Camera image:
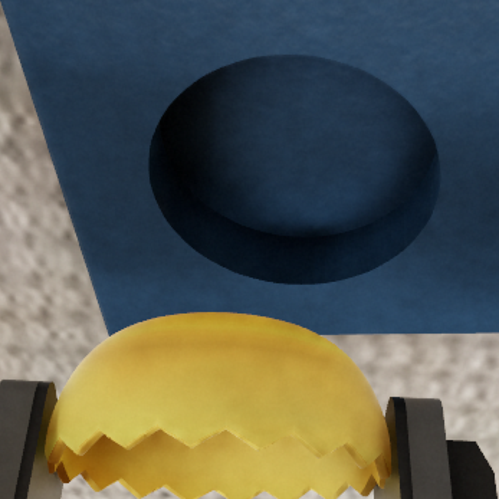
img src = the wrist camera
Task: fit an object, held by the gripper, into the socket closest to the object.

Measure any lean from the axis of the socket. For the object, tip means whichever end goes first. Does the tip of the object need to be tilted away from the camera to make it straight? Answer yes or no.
yes
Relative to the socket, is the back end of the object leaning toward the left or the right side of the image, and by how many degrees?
Toward the right side, 5 degrees
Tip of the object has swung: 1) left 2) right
1
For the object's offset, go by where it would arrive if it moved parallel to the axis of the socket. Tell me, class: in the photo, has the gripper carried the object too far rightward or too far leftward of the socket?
It has carried it too far leftward.
